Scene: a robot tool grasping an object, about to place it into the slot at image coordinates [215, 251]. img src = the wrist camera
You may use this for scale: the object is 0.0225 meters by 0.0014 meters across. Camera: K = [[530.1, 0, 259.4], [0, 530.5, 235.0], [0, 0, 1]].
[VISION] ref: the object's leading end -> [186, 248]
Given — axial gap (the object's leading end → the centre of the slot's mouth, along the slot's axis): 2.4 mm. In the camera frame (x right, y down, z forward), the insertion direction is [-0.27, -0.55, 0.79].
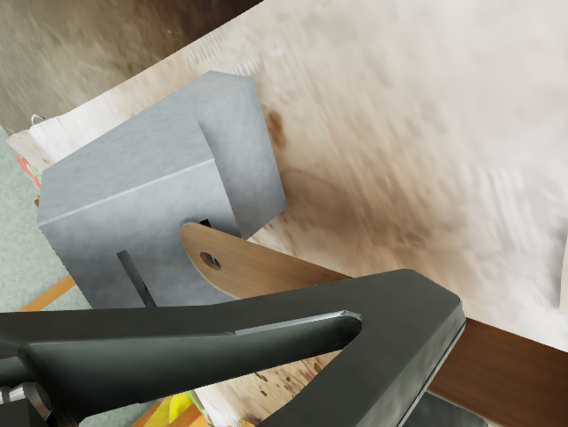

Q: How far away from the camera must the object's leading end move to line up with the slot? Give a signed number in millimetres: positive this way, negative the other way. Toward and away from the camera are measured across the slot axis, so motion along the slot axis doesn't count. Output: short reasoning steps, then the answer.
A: Leading end at [186, 248], slot at [215, 251]
Gap along the axis ≈ 2.4 mm
Pushed straight in, it lands at [185, 244]
Its miss has a component of 16.1 px nearer to the camera
Scale that way ≈ 2.7 px/mm
Offset = 16.1 / 2.7 = 6.0 mm
Answer: 6.0

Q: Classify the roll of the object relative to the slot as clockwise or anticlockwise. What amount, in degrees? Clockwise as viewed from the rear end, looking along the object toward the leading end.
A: clockwise, 1 degree

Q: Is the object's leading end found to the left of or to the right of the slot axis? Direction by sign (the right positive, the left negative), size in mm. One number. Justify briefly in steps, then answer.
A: Leading end at [186, 248], slot at [215, 251]
Gap along the axis ≈ 2.4 mm
Pushed straight in, it lands at [185, 244]
Its miss has a component of 26.1 px to the left
Scale that way ≈ 3.4 px/mm
Offset = 26.1 / 3.4 = 7.7 mm
Answer: -7.7

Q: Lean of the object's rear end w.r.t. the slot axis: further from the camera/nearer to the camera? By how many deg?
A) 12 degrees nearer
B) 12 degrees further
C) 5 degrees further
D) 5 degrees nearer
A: A

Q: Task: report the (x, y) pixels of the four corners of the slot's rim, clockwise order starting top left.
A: [197, 222], [207, 218], [231, 277], [222, 281]

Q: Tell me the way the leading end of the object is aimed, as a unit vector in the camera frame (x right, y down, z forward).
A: [-0.63, -0.21, 0.75]

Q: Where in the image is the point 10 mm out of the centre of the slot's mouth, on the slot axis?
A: [222, 271]

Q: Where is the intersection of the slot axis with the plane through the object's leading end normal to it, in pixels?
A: [216, 256]
